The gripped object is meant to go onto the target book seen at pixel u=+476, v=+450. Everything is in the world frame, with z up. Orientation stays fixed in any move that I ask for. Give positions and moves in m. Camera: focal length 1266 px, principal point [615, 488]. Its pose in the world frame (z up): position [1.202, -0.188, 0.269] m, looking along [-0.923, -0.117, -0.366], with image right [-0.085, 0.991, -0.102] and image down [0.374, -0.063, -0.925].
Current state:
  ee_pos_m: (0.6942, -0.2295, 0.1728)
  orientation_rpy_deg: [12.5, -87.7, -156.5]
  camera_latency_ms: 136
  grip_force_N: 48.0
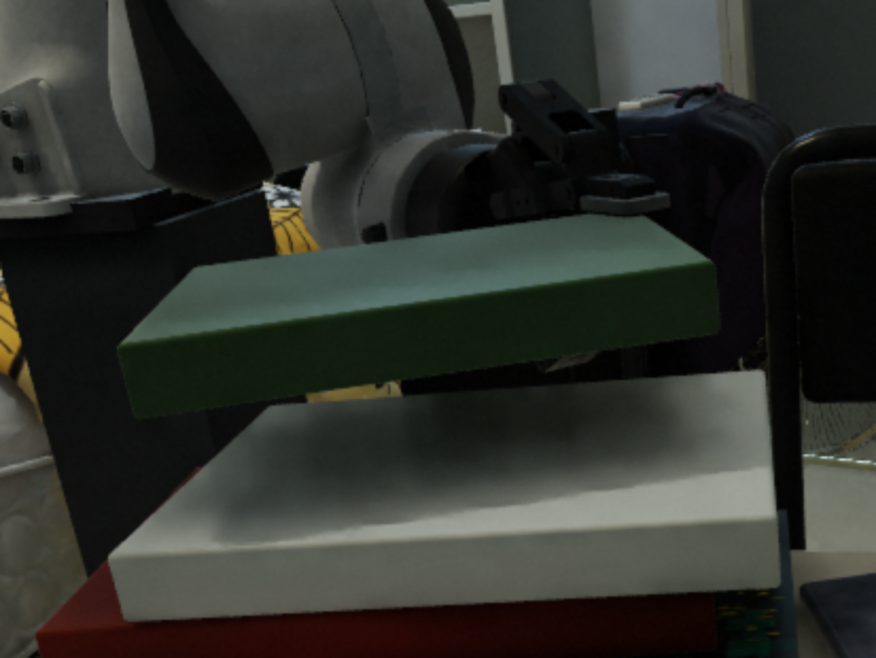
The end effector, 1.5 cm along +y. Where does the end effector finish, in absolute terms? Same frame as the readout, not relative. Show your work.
Now at (0.6942, -0.2295, 0.1728)
Move by (0.0000, 0.0150, 0.0000)
x: 0.6942 + 0.0000 = 0.6942
y: -0.2295 + 0.0150 = -0.2145
z: 0.1728 + 0.0000 = 0.1728
=> (0.6942, -0.2145, 0.1728)
